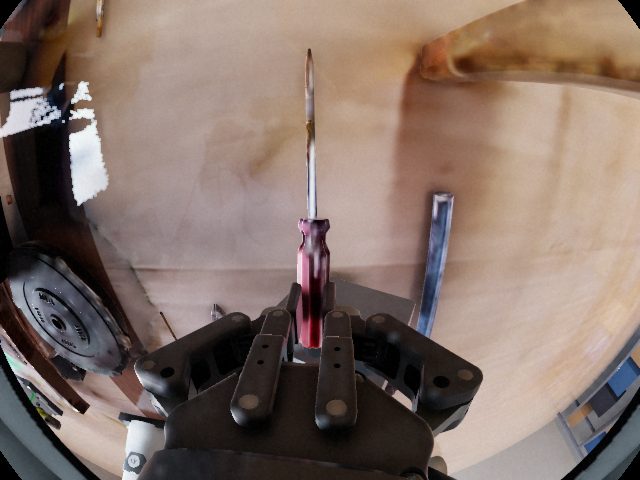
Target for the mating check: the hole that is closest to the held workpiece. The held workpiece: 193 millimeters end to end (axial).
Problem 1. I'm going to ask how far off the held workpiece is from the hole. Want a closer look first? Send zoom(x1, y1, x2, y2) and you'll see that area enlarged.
zoom(230, 210, 410, 390)
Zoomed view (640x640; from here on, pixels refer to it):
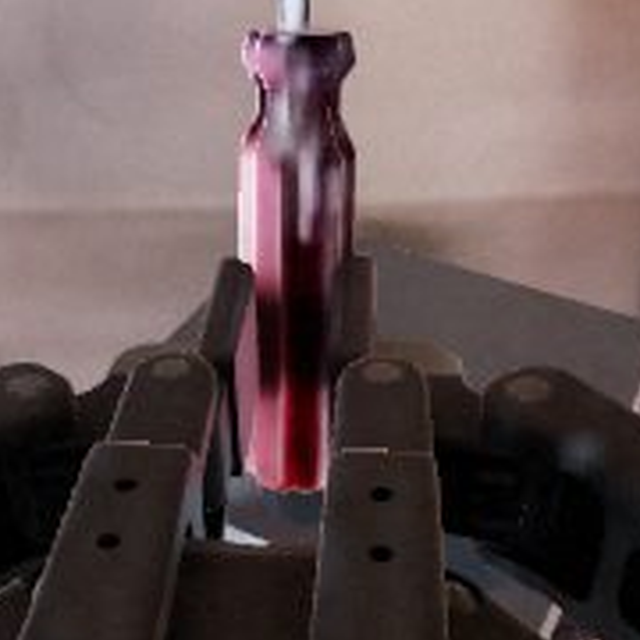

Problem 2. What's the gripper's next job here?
Swing the held workpiece's back end 3° left and 19° toward the camera, pivoting on its leading end. Shift the held workpiece 3.4 mm right and 8.8 mm away from the camera. Then guide it straight in.

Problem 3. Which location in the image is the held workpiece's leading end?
(295, 473)

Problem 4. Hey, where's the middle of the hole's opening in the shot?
(313, 482)

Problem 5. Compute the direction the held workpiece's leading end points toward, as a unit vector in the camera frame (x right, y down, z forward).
[-0.01, 0.98, 0.18]

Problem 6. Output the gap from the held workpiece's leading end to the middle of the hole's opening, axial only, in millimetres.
14.4

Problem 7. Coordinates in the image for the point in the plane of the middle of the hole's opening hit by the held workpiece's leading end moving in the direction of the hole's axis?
(298, 517)

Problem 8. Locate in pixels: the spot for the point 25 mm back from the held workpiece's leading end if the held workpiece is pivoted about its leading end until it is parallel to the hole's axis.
(289, 385)
